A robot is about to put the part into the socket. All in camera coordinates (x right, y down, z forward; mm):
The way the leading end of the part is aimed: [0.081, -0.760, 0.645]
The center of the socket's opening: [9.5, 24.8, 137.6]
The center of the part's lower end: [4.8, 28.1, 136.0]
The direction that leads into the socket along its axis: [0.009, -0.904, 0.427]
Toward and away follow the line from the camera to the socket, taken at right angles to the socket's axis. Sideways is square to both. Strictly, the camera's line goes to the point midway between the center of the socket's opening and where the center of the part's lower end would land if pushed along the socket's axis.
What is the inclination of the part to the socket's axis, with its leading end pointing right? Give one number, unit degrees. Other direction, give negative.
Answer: 3
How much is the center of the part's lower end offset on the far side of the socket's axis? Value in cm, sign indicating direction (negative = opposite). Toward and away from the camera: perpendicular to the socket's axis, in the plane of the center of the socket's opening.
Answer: 0.0
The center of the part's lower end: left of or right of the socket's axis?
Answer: left
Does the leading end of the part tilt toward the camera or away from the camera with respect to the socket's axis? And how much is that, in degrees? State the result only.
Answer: away, 15°
